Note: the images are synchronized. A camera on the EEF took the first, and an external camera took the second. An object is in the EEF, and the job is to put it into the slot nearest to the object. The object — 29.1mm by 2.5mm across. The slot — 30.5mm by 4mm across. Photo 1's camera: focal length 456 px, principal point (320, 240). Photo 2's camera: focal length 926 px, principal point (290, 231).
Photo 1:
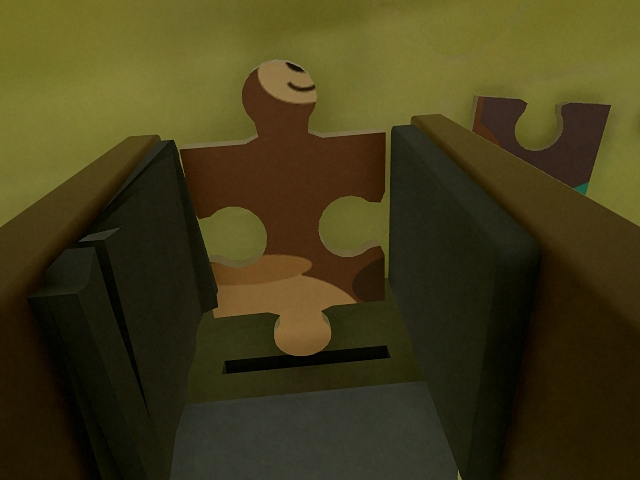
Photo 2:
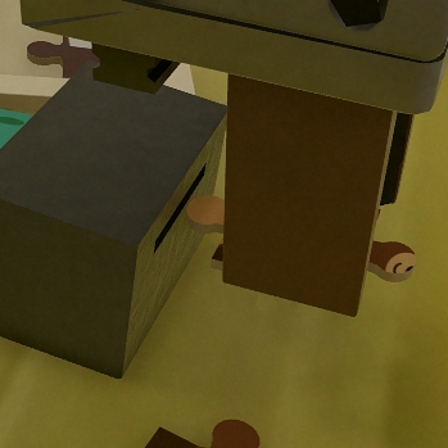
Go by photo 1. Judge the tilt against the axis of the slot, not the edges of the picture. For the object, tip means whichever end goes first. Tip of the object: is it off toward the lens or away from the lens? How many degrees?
Away from the lens, 6°
